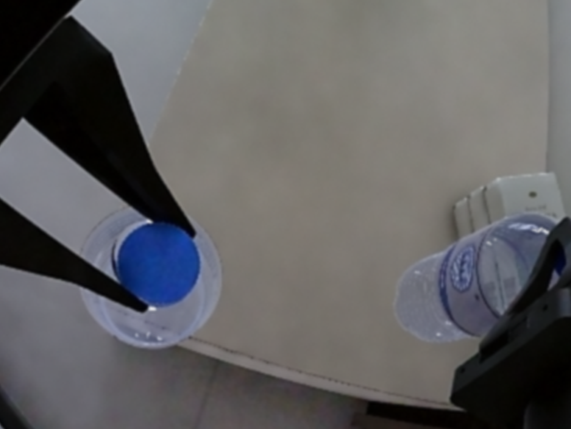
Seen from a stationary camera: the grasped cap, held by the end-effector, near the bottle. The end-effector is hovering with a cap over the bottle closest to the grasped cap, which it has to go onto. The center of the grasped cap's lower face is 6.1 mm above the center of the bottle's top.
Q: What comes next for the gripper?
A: Tilt the cap's top 3° left, pivoting on its lower end. Shift the cap 0.0036 m left and 0.0057 m up in the image. Then guide it straight on.
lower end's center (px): (157, 266)
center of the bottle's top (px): (148, 253)
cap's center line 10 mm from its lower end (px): (158, 263)
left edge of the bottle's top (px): (114, 250)
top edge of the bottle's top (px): (150, 220)
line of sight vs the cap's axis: 8°
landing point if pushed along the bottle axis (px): (157, 269)
